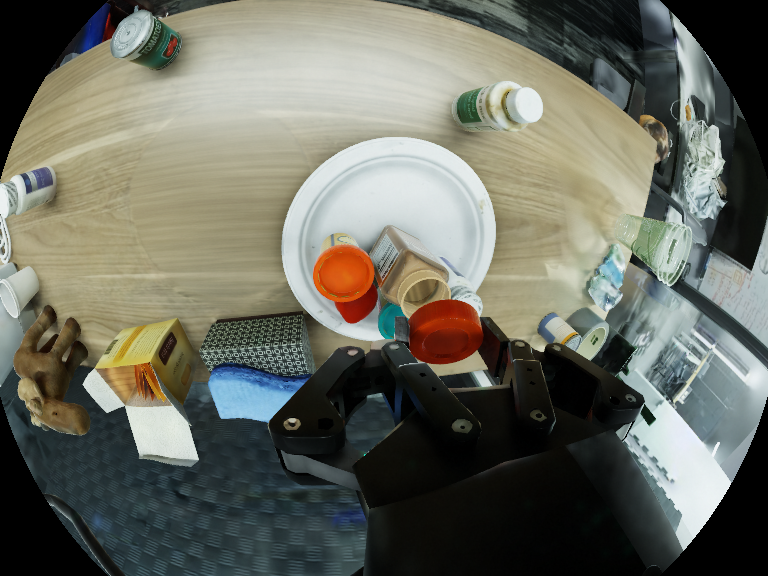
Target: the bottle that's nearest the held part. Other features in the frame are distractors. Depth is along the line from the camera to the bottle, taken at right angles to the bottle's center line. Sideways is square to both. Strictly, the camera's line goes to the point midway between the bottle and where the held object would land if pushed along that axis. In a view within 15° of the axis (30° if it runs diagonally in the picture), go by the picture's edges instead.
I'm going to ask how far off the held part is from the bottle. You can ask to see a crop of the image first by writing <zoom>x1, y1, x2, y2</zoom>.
<zoom>360, 240, 520, 400</zoom>
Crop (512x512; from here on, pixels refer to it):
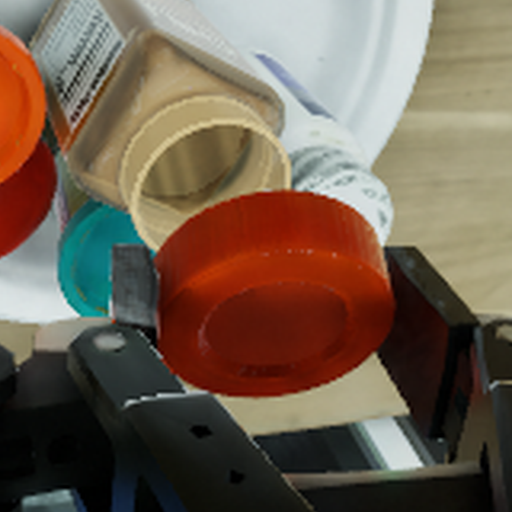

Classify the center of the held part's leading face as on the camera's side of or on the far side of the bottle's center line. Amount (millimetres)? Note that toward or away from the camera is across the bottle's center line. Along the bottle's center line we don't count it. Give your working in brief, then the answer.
Leading end at x=267, y=273, bottle at x=213, y=193
Gap along the axis ≈ 32.8 mm
Pushed straight on, it lands at x=211, y=185
Its miss has a component of 8.3 px towards the camera
Scale that way ≈ 3.67 px/mm
Offset = 8.3 / 3.67 = 2.3 mm
Answer: 2.3 mm to the camera's side

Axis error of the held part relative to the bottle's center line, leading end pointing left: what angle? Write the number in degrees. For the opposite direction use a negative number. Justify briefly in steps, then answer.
Leading end at x=267, y=273
10 mm back along its center line: x=274, y=315
If it were straight, that would be at x=287, y=306
The difference has a component of 16.0 px left
At about 5.6 px/mm, that's 16.0 / 5.6 = 2.9 mm
Its rear end leans asin(2.9 / 10) = 17° that way, so its leading end points right
Answer: -17

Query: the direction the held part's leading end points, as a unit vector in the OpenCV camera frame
[0.01, -0.65, 0.76]
